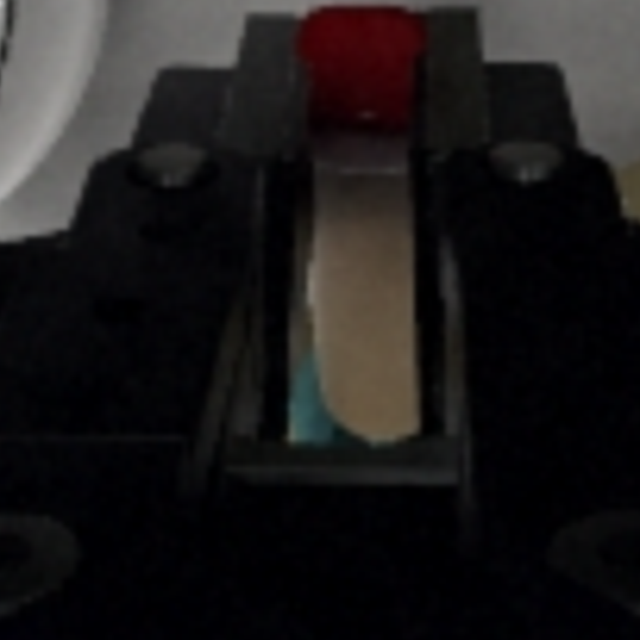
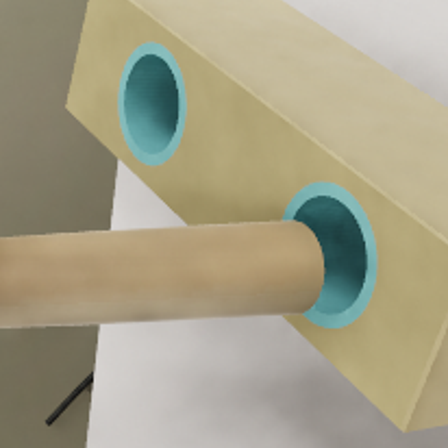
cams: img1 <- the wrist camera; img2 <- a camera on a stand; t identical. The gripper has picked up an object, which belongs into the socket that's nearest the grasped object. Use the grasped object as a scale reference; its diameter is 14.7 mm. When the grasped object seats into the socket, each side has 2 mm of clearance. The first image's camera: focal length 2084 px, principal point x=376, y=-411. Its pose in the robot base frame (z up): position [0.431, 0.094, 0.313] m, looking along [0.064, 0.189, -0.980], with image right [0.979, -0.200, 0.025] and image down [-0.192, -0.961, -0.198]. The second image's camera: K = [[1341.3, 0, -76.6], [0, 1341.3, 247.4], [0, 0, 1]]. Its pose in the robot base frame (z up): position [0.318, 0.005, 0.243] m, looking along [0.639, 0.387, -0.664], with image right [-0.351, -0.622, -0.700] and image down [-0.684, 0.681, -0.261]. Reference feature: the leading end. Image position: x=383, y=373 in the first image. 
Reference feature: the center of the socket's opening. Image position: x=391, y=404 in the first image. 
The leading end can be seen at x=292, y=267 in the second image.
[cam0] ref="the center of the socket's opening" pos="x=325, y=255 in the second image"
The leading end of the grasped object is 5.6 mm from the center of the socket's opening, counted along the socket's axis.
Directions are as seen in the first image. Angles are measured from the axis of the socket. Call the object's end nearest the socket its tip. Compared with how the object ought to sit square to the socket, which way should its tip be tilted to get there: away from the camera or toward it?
Toward it
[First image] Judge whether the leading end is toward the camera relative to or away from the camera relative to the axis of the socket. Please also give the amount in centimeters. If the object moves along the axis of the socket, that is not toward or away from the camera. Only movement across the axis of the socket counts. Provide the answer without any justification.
Away, 0.2 cm
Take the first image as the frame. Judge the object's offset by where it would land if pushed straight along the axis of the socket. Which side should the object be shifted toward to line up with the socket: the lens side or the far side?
the lens side
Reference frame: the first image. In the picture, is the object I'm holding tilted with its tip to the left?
Yes
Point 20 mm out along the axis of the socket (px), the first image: x=381, y=344
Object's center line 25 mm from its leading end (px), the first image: x=378, y=300
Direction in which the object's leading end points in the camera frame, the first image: [0.02, 0.61, 0.79]
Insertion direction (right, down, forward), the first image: [0.06, 0.63, 0.77]
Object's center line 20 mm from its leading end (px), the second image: x=185, y=273
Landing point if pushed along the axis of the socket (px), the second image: x=321, y=264
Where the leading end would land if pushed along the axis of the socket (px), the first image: x=386, y=389
